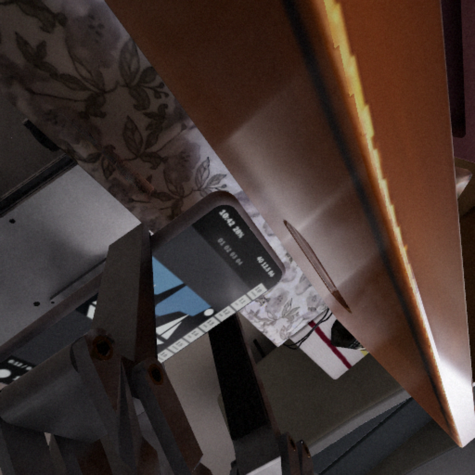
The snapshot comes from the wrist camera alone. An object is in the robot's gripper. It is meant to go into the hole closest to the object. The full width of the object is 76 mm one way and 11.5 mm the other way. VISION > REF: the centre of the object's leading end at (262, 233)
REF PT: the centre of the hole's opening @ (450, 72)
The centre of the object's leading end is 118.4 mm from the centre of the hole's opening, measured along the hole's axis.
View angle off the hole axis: 49°
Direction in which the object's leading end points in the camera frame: [0.81, -0.58, -0.08]
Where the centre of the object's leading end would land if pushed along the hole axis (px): (427, 96)
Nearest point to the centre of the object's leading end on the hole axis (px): (260, 228)
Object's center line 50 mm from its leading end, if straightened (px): (193, 290)
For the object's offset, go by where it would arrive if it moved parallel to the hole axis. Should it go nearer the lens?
Yes
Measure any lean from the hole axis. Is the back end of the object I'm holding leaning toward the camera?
No.
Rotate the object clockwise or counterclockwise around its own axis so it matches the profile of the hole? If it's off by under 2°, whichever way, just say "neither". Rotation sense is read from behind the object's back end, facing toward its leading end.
neither
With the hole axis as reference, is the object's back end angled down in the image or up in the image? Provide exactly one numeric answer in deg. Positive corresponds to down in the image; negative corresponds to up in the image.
-4
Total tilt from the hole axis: 6°
